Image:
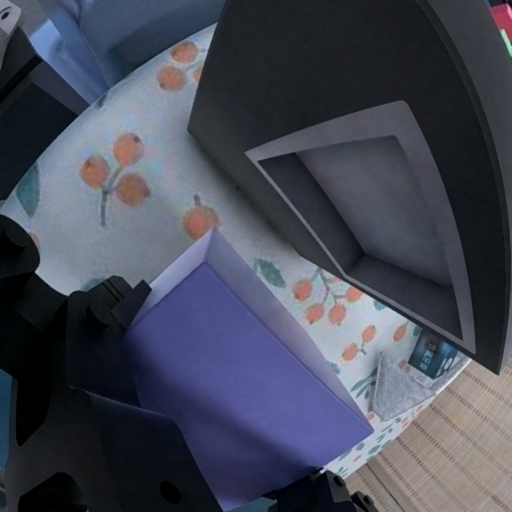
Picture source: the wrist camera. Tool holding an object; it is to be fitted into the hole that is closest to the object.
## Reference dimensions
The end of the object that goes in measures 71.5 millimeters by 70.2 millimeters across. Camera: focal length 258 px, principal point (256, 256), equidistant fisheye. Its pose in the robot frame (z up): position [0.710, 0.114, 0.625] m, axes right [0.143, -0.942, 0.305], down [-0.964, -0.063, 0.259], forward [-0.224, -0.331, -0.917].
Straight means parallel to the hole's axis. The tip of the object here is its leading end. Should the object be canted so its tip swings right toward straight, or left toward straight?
Left
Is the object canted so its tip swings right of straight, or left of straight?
Right
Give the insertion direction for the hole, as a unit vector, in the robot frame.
[0.77, -0.63, 0.00]
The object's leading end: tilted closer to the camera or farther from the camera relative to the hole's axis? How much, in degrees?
closer, 2.1°
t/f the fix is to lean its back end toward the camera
true
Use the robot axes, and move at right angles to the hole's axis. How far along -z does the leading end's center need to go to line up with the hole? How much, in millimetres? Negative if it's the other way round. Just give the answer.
-2
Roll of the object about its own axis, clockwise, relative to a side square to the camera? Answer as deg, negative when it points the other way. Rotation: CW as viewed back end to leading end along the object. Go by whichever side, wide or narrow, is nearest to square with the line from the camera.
27.3
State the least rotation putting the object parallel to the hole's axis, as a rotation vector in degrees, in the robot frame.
[3, 4, 3]
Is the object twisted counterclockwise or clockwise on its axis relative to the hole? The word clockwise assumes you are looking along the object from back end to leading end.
counterclockwise
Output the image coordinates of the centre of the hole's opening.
(359, 240)
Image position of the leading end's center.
(283, 314)
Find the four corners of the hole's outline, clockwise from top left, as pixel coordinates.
(256, 161), (394, 132), (463, 341), (346, 274)
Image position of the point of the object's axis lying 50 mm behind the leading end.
(180, 392)
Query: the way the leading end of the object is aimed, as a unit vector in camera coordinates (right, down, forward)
[0.76, -0.65, -0.02]
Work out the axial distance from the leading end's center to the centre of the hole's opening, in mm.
37 mm
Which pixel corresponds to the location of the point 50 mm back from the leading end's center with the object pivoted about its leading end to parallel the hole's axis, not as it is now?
(186, 403)
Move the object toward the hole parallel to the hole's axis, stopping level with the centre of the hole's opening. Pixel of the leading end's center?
(355, 238)
